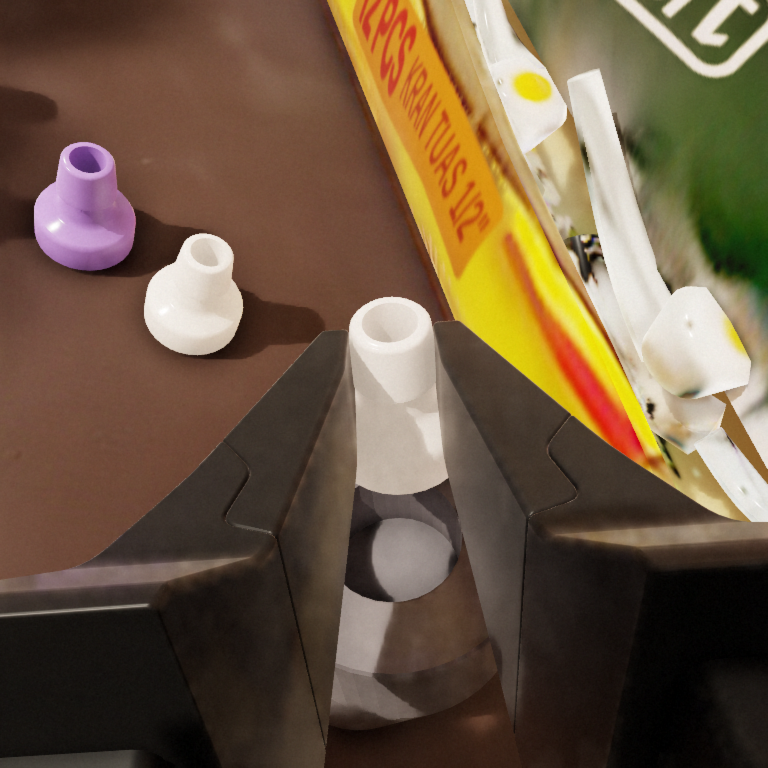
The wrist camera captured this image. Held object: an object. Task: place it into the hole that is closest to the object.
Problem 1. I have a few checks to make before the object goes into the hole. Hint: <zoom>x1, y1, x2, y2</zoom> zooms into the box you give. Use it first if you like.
<zoom>190, 298, 660, 768</zoom>
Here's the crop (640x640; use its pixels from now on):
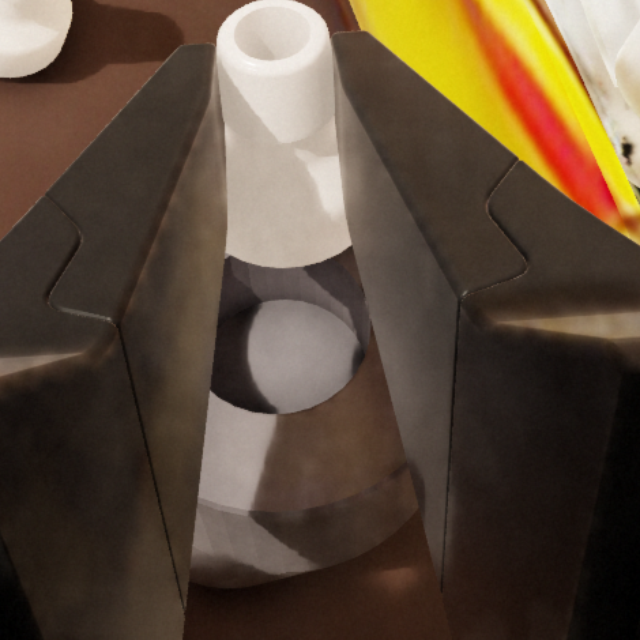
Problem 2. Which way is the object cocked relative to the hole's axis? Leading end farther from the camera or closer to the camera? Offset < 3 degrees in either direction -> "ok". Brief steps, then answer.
If it were straight, the object would be seen about 35° from end-on
It's seen about 37° from end-on
Its tail end leans 37 - 35 = 2° farther from the camera, so its leading end points closer to the camera
Answer: ok
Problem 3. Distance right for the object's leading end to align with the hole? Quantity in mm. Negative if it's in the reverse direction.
-3.2
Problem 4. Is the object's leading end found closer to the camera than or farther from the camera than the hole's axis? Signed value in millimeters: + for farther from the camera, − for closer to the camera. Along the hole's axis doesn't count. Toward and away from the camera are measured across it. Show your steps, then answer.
Leading end at [285, 189], hole at [276, 323]
Gap along the axis ≈ 19.6 mm
Pushed straight in, it lands at [292, 267]
Its miss has a component of 53.7 px farther from the camera
Scale that way ≈ 6.25 px/mm
Offset = 53.7 / 6.25 = 8.6 mm
Answer: 8.6
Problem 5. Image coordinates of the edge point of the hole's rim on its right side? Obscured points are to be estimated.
[369, 313]
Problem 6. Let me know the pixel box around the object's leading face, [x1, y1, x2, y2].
[191, 118, 380, 270]
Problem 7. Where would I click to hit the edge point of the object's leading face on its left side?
[191, 199]
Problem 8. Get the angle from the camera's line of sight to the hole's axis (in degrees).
28 degrees
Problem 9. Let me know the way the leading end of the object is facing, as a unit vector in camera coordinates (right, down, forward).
[0.07, 0.65, 0.75]
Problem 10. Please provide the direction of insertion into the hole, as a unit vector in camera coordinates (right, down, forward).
[0.07, 0.63, 0.77]
